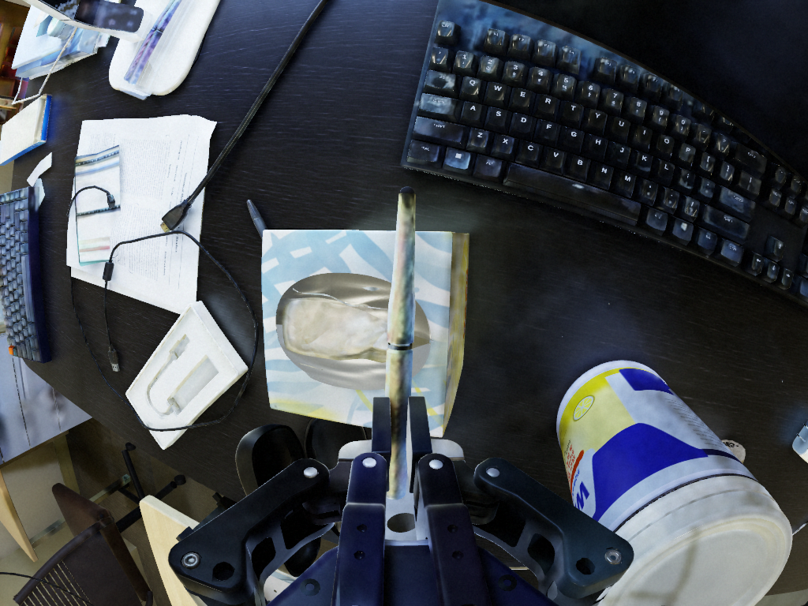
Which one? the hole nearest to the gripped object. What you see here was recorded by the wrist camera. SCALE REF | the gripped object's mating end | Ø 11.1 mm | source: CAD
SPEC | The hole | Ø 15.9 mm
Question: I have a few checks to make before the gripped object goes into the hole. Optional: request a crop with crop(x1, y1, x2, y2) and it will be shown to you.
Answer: crop(320, 410, 480, 570)
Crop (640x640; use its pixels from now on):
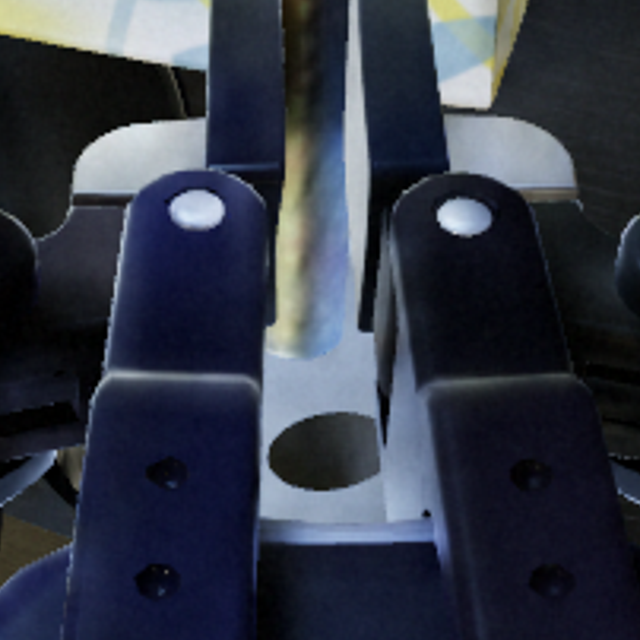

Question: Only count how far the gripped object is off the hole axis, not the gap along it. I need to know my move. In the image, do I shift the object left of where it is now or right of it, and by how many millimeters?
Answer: Right of it, 1.7 mm

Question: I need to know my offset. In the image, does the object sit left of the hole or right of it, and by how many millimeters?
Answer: Left of it, 1.7 mm

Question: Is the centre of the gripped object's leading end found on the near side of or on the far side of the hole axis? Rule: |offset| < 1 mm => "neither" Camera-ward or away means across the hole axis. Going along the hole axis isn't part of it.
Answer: neither

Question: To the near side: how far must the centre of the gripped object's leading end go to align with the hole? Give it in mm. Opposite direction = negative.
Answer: -0.2

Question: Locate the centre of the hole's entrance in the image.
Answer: [330, 450]

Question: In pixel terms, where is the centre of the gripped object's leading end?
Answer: [296, 338]

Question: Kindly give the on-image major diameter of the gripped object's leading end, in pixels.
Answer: 94 px

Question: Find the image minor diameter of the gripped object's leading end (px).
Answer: 52 px

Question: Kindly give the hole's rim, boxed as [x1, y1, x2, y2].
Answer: [267, 411, 394, 491]

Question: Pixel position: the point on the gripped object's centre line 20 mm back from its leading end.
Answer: [302, 198]

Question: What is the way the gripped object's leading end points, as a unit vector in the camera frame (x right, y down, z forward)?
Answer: [-0.04, 0.99, 0.14]

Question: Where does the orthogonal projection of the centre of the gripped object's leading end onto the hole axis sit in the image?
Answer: [310, 335]

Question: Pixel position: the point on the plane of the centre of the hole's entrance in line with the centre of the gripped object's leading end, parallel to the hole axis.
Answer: [318, 453]
